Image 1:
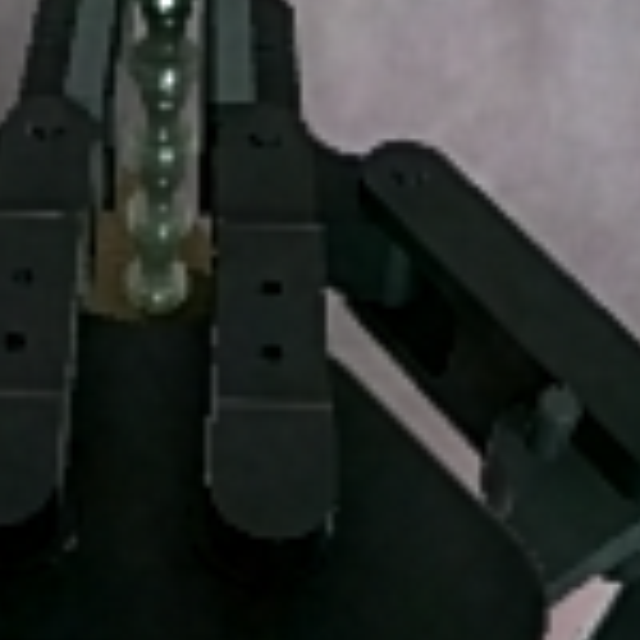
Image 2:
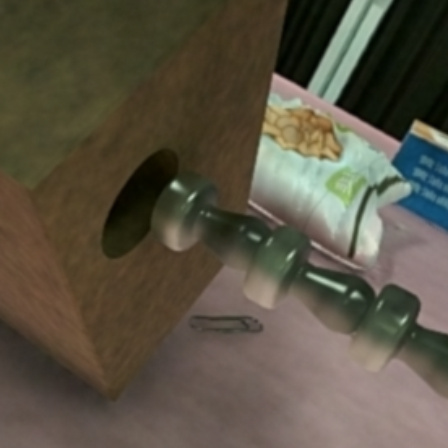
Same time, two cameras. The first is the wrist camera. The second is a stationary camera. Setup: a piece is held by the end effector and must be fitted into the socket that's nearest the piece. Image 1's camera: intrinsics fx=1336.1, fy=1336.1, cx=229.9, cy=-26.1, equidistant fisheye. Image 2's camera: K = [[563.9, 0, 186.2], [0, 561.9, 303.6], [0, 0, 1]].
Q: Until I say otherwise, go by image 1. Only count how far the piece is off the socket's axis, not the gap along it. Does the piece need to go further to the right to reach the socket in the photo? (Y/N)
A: Y
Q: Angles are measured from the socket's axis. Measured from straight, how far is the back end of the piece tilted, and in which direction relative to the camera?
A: 4°, toward the camera
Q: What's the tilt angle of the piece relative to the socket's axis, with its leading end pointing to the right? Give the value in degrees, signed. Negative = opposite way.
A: -1
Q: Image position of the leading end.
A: (155, 292)
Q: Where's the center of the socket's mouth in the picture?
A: (184, 299)
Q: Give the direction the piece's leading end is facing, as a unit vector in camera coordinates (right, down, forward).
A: [-0.05, 0.86, 0.51]
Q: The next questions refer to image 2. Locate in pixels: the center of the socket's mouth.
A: (141, 205)
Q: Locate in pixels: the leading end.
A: (170, 203)
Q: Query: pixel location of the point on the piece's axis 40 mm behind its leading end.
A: (422, 340)
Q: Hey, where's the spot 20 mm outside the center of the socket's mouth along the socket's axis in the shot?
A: (259, 279)
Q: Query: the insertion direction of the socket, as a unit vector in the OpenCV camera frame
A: [-0.81, -0.54, 0.24]
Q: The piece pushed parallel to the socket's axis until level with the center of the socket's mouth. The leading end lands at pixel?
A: (161, 197)
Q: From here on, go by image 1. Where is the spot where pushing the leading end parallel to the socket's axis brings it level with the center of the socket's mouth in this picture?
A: (155, 299)
